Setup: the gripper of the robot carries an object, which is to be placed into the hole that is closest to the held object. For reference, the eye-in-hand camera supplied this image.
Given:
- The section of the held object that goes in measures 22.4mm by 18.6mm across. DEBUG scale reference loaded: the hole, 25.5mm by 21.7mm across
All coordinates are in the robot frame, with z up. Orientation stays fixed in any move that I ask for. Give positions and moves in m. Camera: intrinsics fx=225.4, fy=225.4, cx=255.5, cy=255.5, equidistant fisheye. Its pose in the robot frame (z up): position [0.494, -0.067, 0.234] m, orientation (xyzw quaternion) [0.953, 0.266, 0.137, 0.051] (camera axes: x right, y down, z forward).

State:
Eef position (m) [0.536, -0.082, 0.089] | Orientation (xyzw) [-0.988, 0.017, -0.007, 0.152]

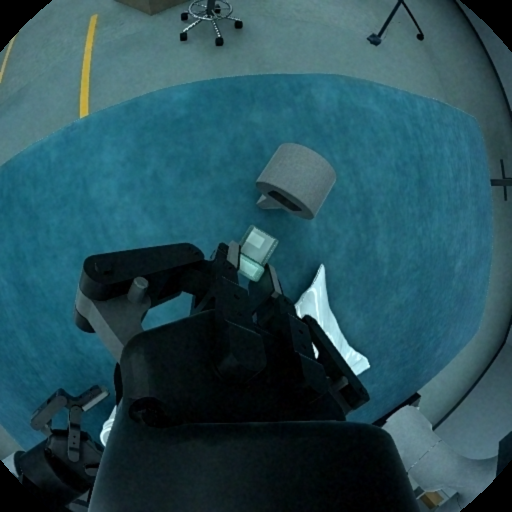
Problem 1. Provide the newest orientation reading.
[-0.988, 0.017, -0.007, 0.152]
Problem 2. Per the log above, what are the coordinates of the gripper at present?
[0.536, -0.082, 0.089]
